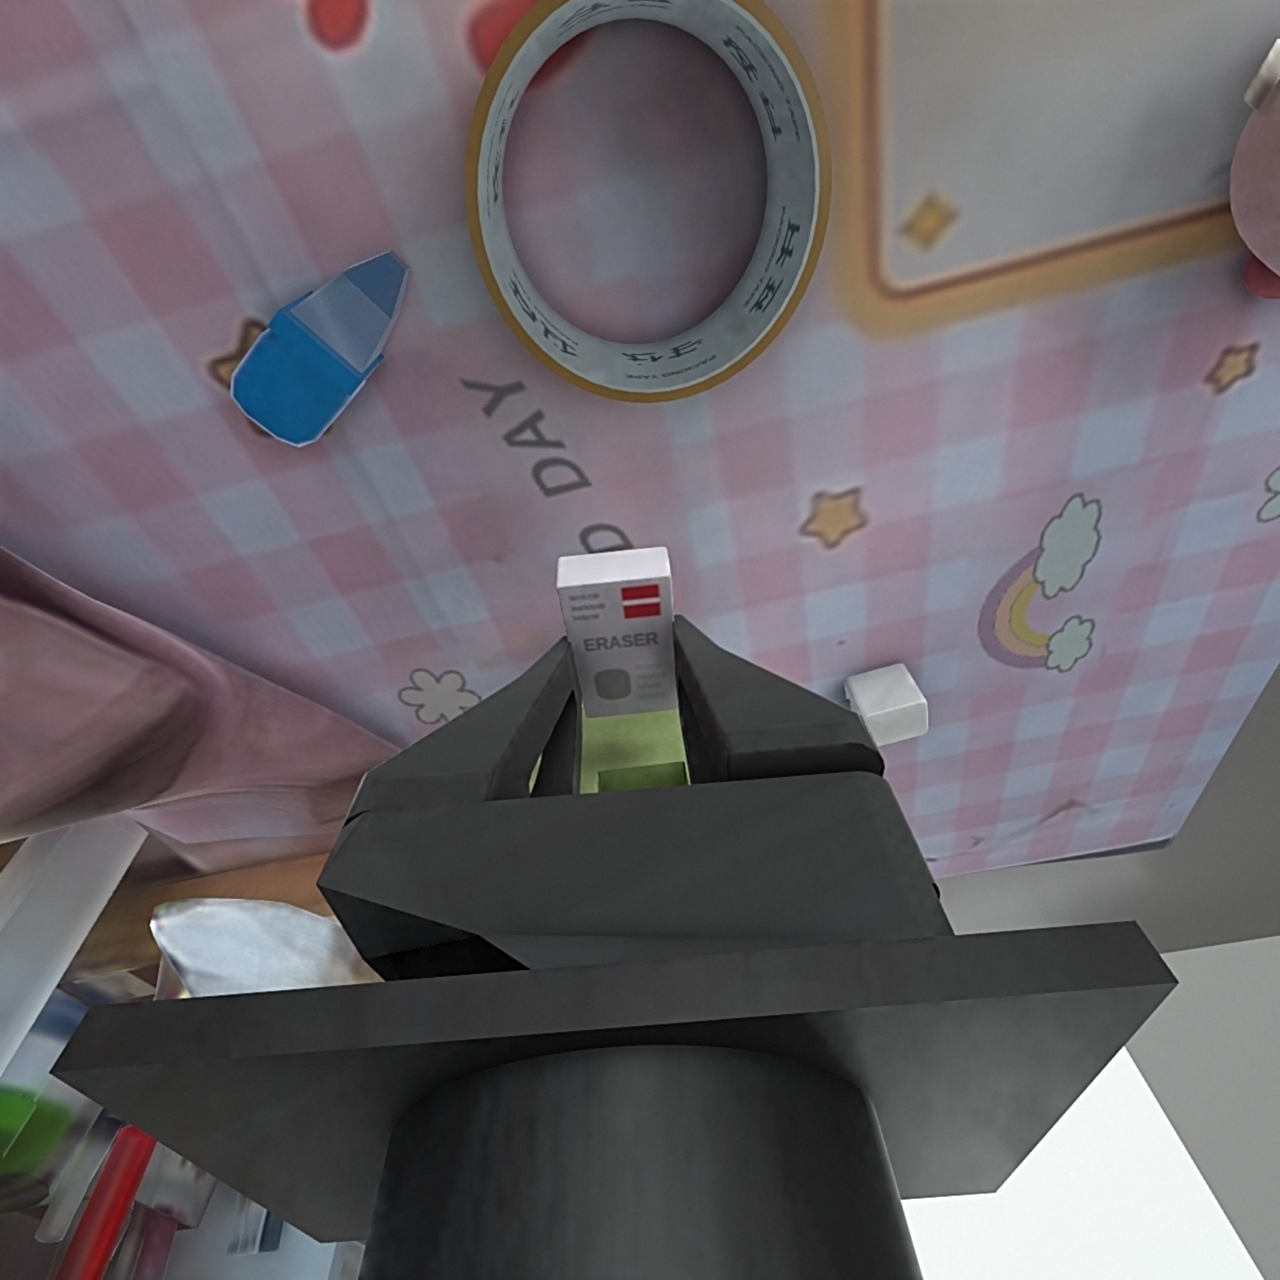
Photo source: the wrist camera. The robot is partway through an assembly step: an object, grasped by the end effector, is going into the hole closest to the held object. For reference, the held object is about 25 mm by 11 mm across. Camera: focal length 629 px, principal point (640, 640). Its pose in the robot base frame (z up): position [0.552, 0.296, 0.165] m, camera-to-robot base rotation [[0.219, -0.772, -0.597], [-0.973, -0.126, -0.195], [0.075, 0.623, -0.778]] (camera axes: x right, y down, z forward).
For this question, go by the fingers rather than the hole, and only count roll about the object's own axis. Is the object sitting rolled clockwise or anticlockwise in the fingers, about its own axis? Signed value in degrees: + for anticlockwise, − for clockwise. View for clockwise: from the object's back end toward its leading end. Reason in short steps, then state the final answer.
Across its leading end, its midline runs from (585, 703) to (677, 694)
Square in the fingers, that would run from (585, 703) to (677, 695)
So it's rolled about 1° anticlockwise
Answer: 1
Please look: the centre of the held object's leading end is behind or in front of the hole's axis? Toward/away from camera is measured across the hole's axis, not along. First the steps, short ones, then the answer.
Leading end at (631, 699), hole at (642, 783)
Gap along the axis ≈ 31.9 mm
Pushed straight in, it lands at (641, 774)
Its miss has a component of 8.9 px away from the viewer
Scale that way ≈ 2.64 px/mm
Offset = 8.9 / 2.64 = 3.4 mm
Answer: Behind
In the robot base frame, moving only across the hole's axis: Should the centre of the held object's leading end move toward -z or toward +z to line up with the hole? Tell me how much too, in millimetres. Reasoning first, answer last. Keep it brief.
Move to the right ≈ -0.1 mm, along [0.31, -0.95, -0.03]
Move away from the viewer ≈ -3.4 mm, along [-0.01, 0.03, -1.00]
z: -0.1 × -0.03 + -3.4 × -1.0 = 3.4 mm
Answer: 3.4 mm +z
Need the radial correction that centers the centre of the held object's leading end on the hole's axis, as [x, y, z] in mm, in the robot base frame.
[0.0, 0.0, 3.4]
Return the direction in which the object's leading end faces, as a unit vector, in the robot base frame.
[-0.95, -0.30, -0.10]
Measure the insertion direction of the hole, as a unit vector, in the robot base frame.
[-0.95, -0.31, 0.00]
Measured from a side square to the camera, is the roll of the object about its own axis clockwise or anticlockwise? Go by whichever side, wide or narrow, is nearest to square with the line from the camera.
Clockwise
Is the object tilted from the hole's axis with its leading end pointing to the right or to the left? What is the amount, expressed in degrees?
0°
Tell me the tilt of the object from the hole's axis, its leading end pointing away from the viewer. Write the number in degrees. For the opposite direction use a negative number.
6
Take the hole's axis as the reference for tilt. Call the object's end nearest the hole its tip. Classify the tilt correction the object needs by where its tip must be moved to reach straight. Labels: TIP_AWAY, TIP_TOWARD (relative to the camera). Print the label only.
TIP_TOWARD
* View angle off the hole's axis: 38°
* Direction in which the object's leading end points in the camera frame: [0.08, 0.71, 0.70]
